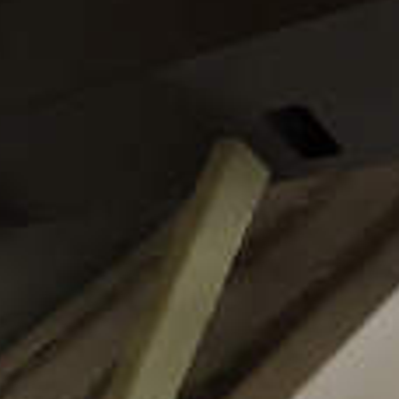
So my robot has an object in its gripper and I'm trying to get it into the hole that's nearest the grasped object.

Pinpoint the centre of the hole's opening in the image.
(302, 133)
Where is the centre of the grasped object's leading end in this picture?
(244, 154)
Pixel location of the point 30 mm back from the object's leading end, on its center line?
(155, 362)
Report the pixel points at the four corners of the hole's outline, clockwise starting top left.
(259, 112), (302, 102), (345, 153), (303, 161)
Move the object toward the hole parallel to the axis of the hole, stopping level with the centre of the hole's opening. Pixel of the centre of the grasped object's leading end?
(251, 135)
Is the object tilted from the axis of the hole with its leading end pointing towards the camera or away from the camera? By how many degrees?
Towards, 1.2°
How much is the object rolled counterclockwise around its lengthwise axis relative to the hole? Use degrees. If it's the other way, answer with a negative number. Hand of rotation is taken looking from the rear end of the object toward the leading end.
1.2
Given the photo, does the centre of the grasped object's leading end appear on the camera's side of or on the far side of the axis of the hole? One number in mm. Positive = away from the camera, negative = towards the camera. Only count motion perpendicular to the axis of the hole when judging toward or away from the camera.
3.8
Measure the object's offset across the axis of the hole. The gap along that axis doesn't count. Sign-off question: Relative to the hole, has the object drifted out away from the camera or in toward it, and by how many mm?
Out away from the camera, 3.8 mm
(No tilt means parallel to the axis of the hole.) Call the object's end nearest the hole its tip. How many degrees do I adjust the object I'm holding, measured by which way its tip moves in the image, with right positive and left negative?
-2.8°
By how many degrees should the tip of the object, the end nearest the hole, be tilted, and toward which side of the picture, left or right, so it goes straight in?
2.8° to the left
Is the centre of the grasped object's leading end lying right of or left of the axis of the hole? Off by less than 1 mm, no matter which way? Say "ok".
Left
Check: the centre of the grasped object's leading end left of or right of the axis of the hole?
Left
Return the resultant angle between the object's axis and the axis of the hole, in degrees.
3.0°
